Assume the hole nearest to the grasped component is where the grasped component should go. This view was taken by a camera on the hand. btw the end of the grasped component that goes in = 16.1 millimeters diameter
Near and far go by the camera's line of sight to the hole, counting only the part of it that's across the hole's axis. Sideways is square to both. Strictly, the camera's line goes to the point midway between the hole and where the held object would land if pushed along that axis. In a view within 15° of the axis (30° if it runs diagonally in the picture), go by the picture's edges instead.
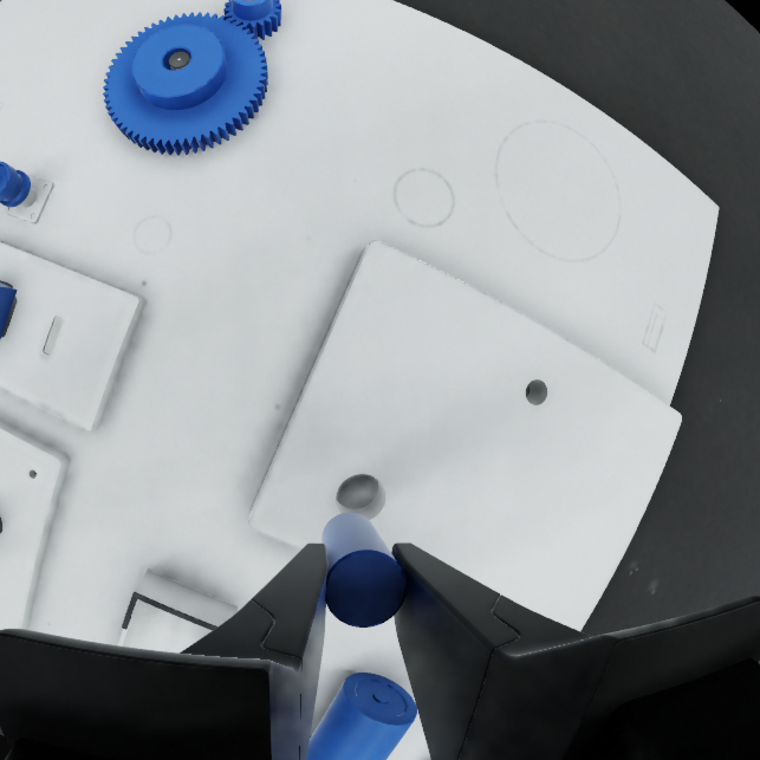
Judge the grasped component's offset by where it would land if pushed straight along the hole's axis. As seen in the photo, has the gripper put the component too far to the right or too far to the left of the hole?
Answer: It has put it too far to the left.
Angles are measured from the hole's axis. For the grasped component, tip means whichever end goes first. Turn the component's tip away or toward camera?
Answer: toward
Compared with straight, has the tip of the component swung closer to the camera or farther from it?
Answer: farther
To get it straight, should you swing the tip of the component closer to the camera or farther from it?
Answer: closer
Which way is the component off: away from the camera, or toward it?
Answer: away
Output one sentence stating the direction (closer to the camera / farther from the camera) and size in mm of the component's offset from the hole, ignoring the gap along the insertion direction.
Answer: The component is 1.8 mm farther from the camera.
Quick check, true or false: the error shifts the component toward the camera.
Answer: False
